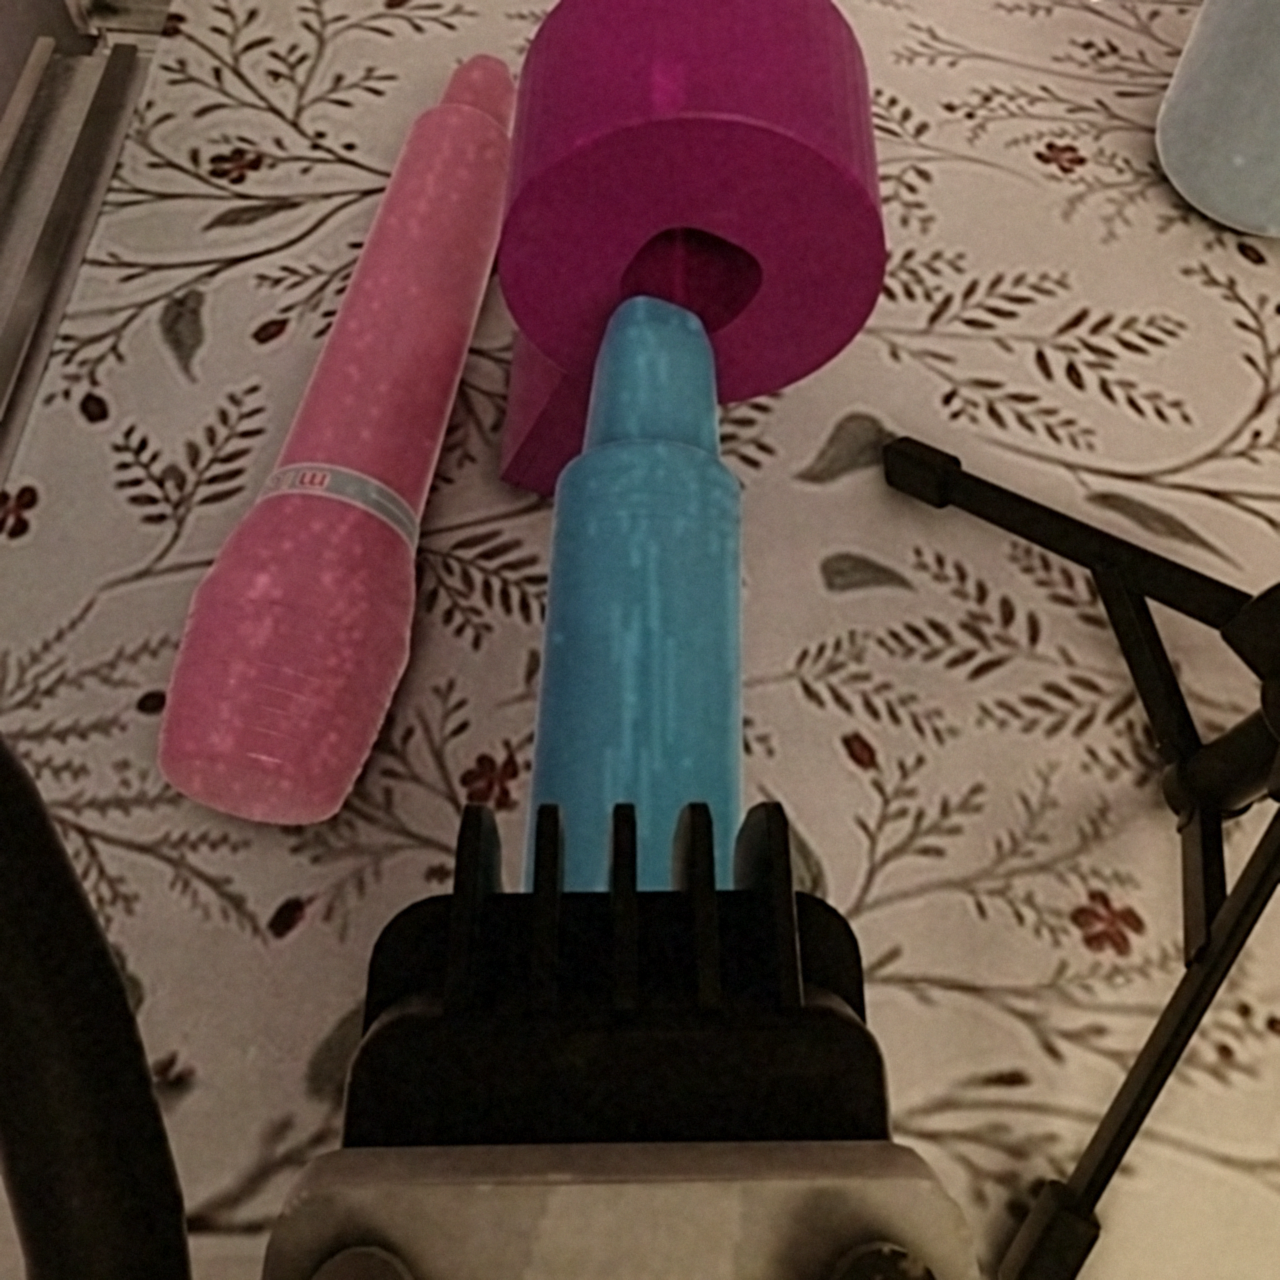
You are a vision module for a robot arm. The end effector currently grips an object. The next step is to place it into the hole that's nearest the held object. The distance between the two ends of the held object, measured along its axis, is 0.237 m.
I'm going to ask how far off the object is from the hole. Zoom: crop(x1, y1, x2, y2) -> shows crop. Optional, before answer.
crop(390, 0, 1050, 660)
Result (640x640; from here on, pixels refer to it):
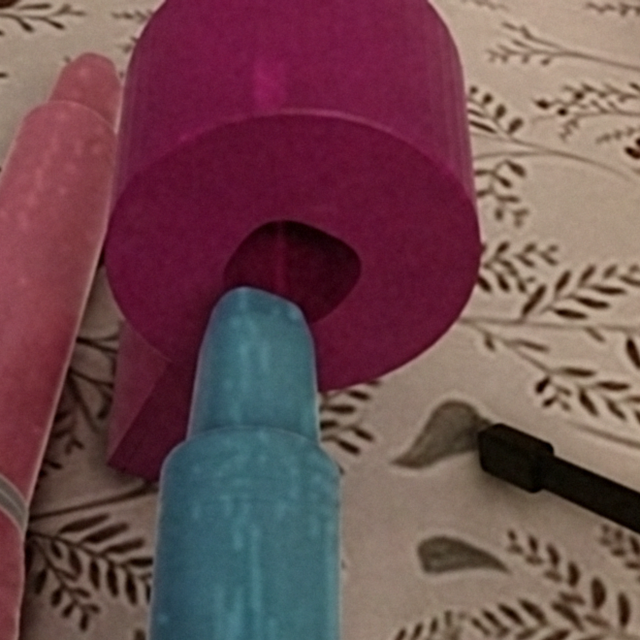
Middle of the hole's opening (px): (291, 275)
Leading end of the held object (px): (257, 313)
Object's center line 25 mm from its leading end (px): (253, 423)
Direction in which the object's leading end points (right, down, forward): [0.04, -0.92, 0.38]
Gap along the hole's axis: 15 mm
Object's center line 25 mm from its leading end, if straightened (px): (254, 416)
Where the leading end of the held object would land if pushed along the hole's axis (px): (259, 255)
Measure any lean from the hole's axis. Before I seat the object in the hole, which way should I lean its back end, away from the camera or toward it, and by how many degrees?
Toward the camera, by 5.3 degrees.
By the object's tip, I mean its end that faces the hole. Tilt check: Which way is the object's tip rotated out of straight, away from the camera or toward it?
The tip is rotated 5.3° toward the camera.
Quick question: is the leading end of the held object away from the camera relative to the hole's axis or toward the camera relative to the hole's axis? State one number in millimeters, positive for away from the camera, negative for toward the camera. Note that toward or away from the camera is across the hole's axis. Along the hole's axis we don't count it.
-5
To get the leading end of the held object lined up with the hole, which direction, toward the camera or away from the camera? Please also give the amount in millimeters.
5 mm away
